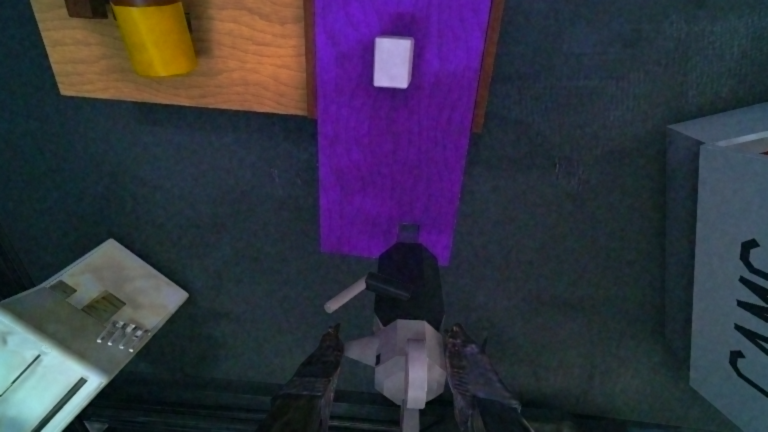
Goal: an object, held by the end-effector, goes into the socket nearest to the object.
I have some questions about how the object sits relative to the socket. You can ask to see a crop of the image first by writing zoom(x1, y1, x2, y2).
zoom(360, 170, 470, 280)
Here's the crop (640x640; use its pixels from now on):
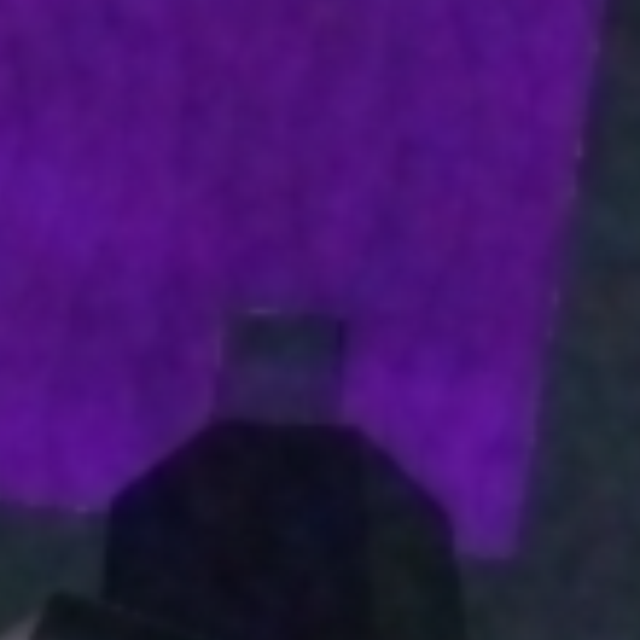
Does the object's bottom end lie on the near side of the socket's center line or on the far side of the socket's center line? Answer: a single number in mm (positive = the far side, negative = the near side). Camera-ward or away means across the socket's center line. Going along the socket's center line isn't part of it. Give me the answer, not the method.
-4.6
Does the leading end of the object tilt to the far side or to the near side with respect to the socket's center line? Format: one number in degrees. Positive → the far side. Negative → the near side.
-2
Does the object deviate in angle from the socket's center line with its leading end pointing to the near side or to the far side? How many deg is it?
Near side, 2 degrees
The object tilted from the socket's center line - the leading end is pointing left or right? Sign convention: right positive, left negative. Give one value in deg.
-5
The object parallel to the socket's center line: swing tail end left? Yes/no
Yes
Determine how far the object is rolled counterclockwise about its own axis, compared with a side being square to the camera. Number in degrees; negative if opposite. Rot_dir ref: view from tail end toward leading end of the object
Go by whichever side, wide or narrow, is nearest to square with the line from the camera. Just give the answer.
-4
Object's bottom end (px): (272, 393)
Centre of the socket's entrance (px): (275, 370)
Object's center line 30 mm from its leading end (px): (276, 609)
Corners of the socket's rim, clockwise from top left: (218, 308), (344, 322), (332, 431), (208, 417)
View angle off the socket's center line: 30 degrees
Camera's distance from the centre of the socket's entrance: 20.3 cm
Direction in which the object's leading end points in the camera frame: [0.04, -0.49, 0.87]
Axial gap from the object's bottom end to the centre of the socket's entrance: 12.2 mm
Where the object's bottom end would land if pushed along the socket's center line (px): (281, 327)
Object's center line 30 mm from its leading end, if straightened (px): (245, 593)
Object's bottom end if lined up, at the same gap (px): (266, 438)
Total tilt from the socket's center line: 5 degrees
